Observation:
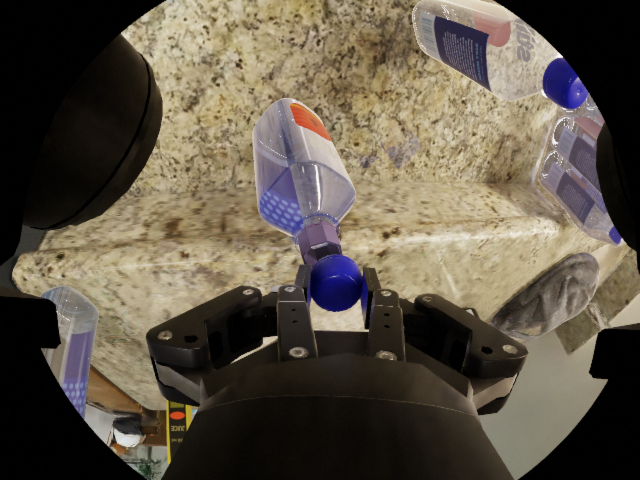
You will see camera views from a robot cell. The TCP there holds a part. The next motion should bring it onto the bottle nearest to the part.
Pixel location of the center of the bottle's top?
(322, 255)
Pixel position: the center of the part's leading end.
(335, 275)
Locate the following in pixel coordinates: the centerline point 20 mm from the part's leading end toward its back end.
(336, 294)
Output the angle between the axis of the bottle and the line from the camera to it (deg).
51 deg
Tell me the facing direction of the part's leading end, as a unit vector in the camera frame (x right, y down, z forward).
[0.04, -0.43, 0.90]
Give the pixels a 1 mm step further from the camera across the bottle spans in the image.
1.0
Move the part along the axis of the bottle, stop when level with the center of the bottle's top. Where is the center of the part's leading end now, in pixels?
(332, 262)
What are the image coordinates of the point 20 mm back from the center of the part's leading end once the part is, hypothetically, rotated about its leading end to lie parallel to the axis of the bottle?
(343, 302)
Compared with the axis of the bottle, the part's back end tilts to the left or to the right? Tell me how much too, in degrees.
left, 9 deg
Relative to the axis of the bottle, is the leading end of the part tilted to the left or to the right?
right
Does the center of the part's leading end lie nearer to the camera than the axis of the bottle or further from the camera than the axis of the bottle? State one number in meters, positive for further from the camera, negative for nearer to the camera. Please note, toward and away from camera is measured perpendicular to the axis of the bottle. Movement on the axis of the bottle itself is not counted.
0.009
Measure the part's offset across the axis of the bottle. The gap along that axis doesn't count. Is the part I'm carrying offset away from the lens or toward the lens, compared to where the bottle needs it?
It's offset away from the lens.
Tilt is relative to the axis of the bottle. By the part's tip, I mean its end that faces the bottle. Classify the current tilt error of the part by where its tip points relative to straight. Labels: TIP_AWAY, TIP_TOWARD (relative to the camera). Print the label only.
TIP_AWAY
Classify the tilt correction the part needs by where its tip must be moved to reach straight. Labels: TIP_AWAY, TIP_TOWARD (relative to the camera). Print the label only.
TIP_TOWARD
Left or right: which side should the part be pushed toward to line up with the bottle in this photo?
left
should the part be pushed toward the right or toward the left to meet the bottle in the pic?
toward the left
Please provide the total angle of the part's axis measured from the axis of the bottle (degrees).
25 deg
